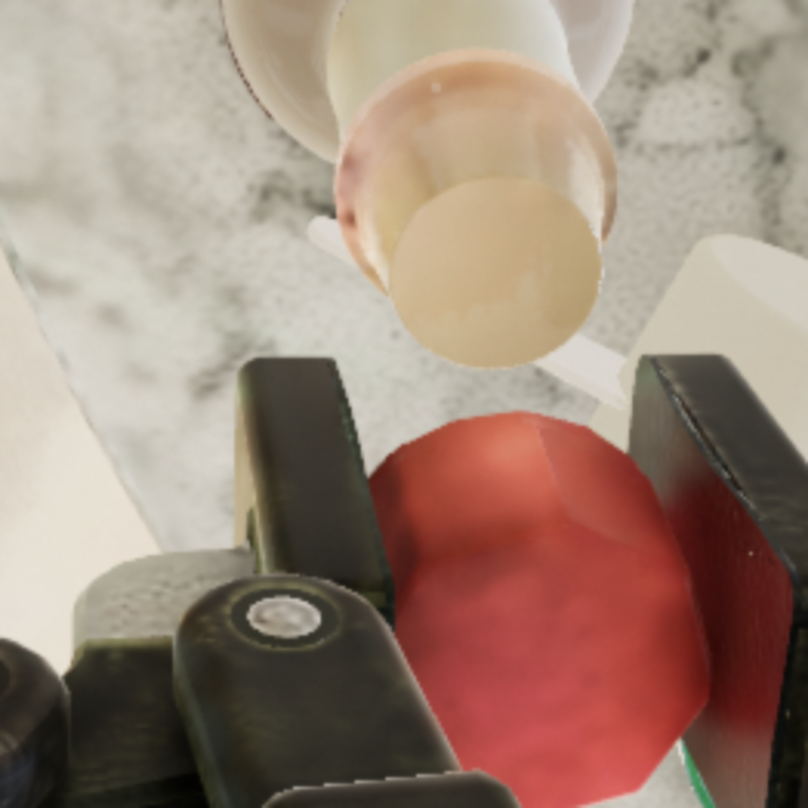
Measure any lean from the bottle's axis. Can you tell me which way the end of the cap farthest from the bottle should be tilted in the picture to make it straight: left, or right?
Left
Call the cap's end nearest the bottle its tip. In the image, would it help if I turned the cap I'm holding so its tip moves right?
Yes
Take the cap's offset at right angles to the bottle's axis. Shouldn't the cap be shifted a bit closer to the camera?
Yes
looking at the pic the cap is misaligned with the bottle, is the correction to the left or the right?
to the right
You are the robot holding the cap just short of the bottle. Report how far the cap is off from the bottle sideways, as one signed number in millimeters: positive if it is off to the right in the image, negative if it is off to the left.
-4.3 mm
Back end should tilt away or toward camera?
toward
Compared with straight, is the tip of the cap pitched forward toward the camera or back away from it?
The tip is pitched forward toward the camera.
